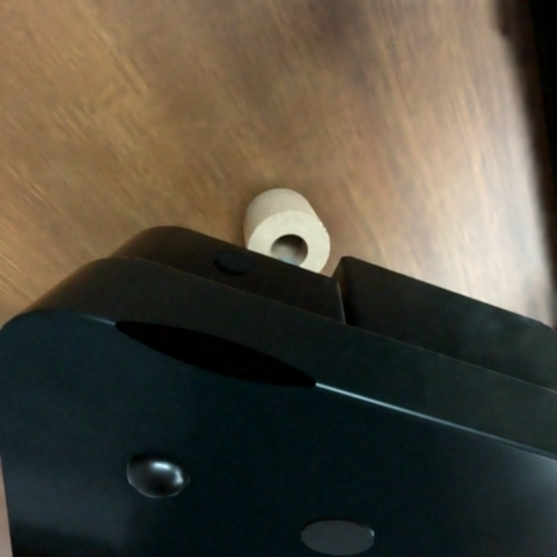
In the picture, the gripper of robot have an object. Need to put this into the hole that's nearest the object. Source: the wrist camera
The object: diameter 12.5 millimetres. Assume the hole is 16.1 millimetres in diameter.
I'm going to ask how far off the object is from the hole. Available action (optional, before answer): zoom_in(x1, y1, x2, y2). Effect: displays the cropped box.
zoom_in(210, 180, 330, 300)
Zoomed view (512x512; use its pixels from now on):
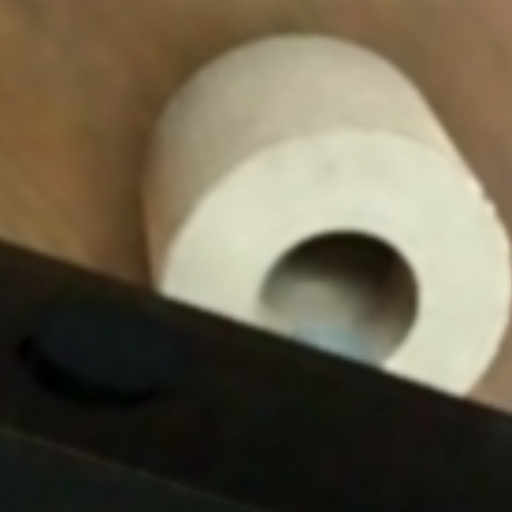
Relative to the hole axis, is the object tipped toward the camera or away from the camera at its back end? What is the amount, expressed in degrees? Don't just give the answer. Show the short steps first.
If it were straight, the object would be seen about 30° from end-on
It's seen about 34° from end-on
Its back end leans 34 - 30 = 4° away from the camera, so its leading end points toward the camera
=> away, 4°
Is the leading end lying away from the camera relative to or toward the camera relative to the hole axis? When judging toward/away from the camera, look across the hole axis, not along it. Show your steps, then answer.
Leading end at [314, 377], hole at [338, 306]
Gap along the axis ≈ 0.9 mm
Pushed straight in, it lands at [312, 373]
Its miss has a component of 55.3 px away from the camera
Scale that way ≈ 8.95 px/mm
Offset = 55.3 / 8.95 = 6.2 mm
=> away
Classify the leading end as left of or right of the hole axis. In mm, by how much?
left, 4.4 mm
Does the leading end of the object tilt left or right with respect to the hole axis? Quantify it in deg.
left, 5°
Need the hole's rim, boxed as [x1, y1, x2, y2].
[255, 229, 420, 378]
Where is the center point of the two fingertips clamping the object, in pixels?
[365, 463]
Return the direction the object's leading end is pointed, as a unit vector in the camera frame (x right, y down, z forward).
[-0.23, -0.53, 0.81]
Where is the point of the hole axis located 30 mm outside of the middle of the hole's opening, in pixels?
[399, 474]
